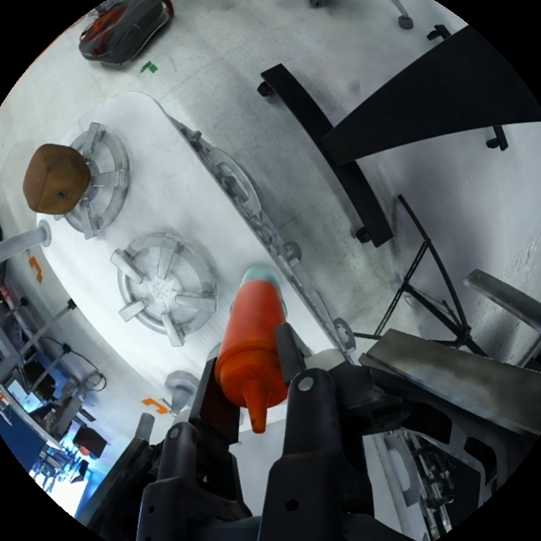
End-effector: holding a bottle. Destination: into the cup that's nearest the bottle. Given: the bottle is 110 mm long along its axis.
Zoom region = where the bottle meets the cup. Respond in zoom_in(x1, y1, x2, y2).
zoom_in(90, 180, 410, 500)
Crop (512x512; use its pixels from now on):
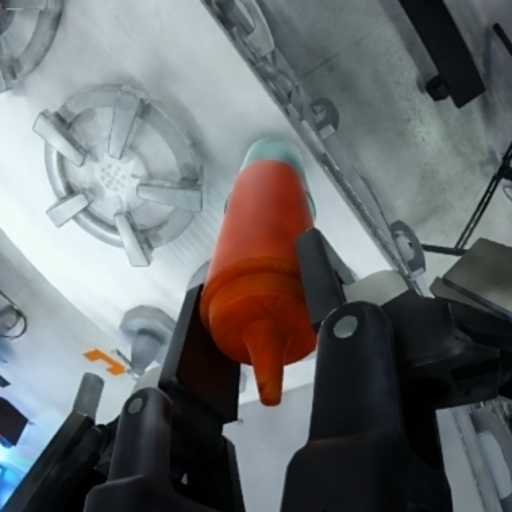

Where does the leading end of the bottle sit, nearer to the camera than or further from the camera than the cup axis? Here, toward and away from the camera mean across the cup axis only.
Nearer

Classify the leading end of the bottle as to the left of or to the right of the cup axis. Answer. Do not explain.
Left

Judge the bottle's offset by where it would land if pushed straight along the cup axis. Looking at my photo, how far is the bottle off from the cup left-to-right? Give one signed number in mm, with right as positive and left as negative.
-1.4 mm

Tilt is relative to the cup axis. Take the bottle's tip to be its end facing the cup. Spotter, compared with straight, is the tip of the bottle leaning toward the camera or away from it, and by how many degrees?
Away from the camera, 6°

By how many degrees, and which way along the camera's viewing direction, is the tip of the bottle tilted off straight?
6° away from the camera
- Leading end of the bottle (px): [268, 192]
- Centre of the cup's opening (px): [269, 216]
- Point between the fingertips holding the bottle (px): [268, 284]
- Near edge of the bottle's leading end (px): [271, 158]
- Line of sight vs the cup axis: 32°
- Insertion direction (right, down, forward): [-0.01, -0.35, 0.94]
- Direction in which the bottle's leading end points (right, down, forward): [-0.05, -0.25, 0.97]
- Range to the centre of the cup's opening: 17.9 cm
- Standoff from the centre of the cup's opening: 6.1 mm
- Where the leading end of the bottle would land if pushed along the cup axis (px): [269, 186]
